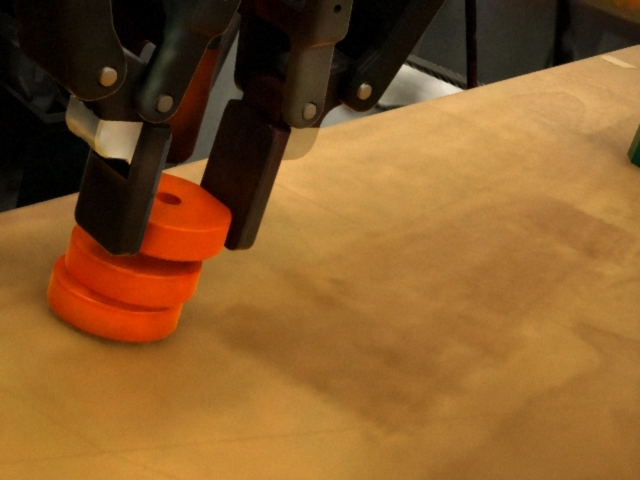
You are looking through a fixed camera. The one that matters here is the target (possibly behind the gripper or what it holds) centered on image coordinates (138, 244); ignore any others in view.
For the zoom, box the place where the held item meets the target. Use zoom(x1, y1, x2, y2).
zoom(0, 90, 320, 410)
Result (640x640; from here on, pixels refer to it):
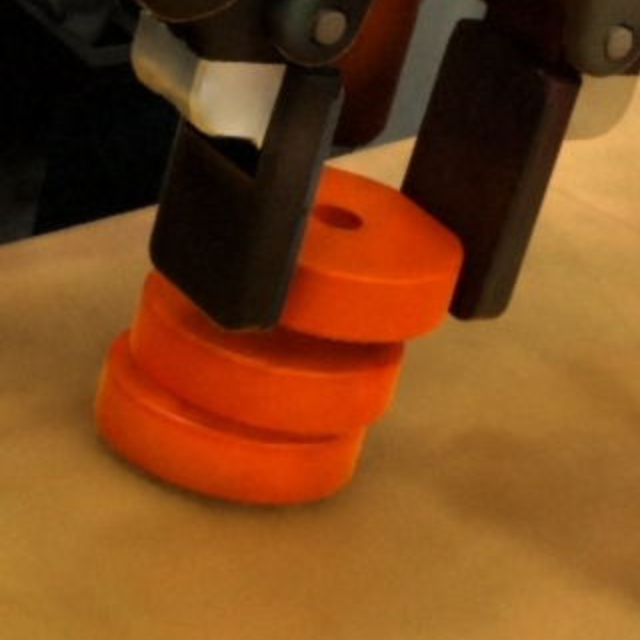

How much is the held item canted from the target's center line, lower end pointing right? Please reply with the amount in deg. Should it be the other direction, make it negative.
0

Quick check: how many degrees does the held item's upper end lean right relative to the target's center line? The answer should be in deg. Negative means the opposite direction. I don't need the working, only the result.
0

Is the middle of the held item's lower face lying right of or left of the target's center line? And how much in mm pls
3.8 mm right

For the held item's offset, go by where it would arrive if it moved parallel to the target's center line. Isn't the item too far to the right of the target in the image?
Yes

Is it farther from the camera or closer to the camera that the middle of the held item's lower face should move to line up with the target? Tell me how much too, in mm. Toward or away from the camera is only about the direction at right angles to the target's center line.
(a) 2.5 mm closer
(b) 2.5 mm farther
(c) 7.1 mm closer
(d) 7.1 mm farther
b

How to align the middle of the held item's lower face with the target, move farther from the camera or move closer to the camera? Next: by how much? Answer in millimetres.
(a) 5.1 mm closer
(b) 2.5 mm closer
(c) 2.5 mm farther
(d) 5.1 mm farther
c

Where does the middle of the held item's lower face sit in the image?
(314, 281)

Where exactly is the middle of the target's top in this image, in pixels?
(277, 309)

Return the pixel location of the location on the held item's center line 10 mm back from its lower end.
(332, 216)

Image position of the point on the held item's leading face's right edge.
(444, 317)

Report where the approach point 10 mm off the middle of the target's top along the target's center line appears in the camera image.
(295, 244)

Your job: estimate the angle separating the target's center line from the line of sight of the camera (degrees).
66

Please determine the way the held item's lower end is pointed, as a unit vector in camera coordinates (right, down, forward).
[-0.30, 0.88, 0.37]

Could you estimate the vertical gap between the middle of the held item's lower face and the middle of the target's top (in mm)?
6.5

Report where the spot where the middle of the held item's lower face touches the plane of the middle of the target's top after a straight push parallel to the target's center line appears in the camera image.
(302, 323)
